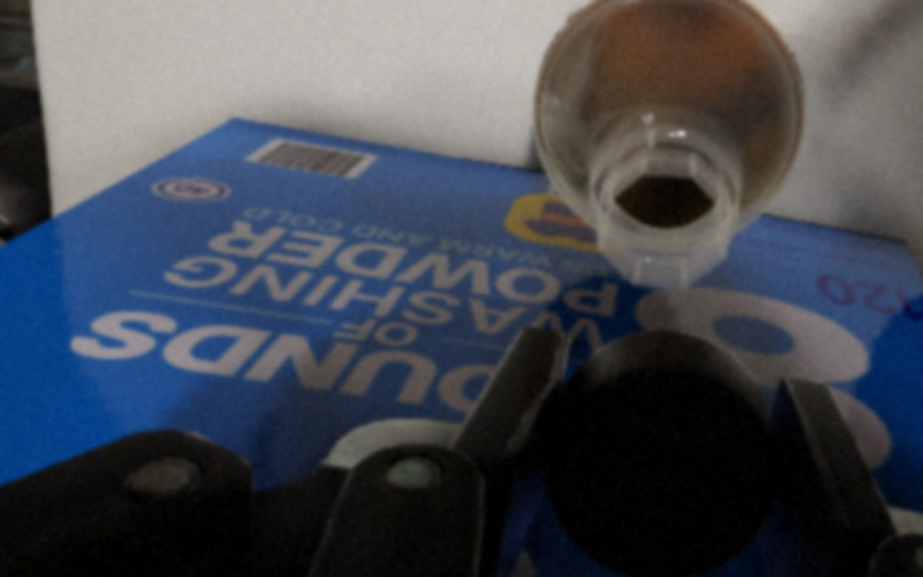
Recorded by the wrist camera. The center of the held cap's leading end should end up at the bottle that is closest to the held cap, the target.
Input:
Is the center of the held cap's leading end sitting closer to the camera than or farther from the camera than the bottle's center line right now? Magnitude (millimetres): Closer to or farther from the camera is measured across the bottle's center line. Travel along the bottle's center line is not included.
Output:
farther, 14.2 mm

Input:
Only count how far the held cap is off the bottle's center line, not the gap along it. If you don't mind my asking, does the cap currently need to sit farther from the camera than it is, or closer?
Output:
closer

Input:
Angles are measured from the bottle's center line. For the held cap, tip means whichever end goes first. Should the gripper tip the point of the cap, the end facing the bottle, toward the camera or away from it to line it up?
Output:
Toward the camera

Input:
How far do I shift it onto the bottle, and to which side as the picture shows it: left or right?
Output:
1.3 mm to the left

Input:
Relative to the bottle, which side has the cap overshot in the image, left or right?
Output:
Right
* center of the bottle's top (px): (664, 230)
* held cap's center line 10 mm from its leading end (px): (662, 468)
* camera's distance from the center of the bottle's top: 14.1 cm
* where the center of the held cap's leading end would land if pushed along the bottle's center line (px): (668, 301)
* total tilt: 12°
